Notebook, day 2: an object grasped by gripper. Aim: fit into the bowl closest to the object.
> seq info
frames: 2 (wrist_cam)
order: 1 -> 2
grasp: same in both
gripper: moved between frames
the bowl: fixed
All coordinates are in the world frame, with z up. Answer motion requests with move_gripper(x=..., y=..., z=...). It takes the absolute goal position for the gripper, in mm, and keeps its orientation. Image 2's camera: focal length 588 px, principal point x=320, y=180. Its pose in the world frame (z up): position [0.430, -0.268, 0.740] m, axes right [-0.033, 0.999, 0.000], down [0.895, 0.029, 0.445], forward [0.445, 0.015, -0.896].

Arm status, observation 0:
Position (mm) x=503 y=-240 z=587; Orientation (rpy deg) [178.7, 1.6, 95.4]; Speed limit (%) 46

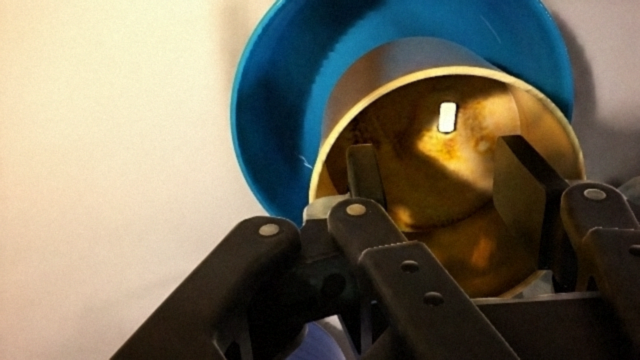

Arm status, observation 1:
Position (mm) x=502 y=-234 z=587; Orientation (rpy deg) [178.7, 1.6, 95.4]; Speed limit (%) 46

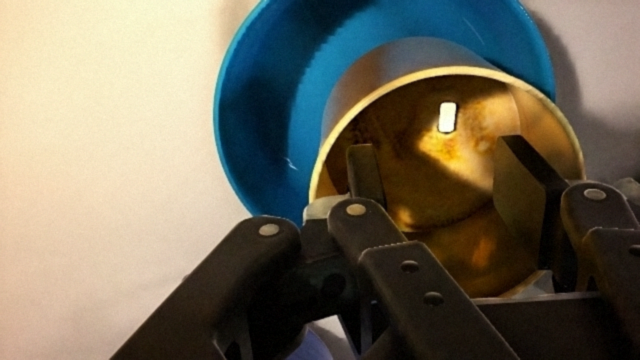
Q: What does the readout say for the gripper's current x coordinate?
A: 502 mm
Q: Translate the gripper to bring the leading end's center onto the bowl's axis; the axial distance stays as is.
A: move_gripper(x=502, y=-245, z=587)
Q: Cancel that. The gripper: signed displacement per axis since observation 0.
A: x=-1 y=6 z=0
